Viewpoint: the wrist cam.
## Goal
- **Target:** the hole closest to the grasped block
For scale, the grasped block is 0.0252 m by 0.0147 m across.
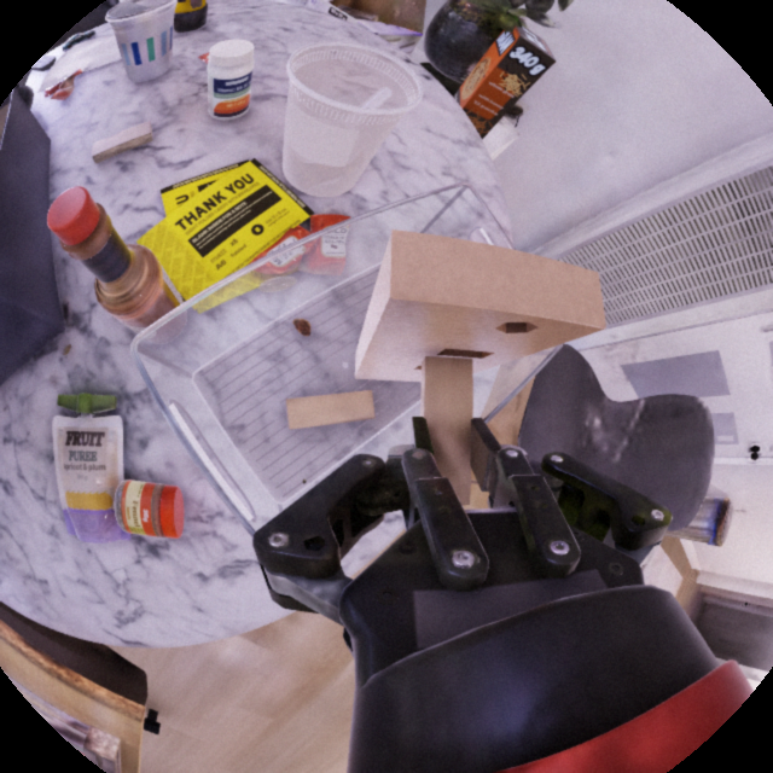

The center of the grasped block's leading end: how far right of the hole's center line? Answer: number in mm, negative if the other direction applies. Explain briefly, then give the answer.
Leading end at (446, 360), hole at (465, 353)
Gap along the axis ≈ 3.6 mm
Pushed straight in, it lands at (446, 353)
Its miss has a component of 18.9 px left
Scale that way ≈ 1.86 px/mm
Offset = 18.9 / 1.86 = 10.2 mm
Final answer: -10.2
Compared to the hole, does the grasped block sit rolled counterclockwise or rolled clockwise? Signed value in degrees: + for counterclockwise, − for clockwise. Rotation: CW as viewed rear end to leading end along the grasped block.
7
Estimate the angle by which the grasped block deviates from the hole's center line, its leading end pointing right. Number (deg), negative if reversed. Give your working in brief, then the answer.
Leading end at (446, 360)
50 mm back along its center line: (445, 454)
If it were straight, that would be at (444, 454)
The difference has a component of 0.6 px right
At about 1.91 px/mm, that's 0.6 / 1.91 = 0.3 mm
Its rear end leans asin(0.3 / 50) = 0° that way
Final answer: 0
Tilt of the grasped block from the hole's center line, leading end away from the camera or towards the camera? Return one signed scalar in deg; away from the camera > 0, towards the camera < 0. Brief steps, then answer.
If it were straight, the grasped block would be seen about 80° from end-on
It's seen about 77° from end-on
Its rear end leans 80 - 77 = 3° towards the camera, so its leading end points away from the camera
Final answer: 3
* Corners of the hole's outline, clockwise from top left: (436, 354), (446, 348), (495, 352), (482, 358)
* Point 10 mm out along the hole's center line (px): (465, 372)
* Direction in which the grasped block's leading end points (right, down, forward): [0.03, -0.99, 0.14]
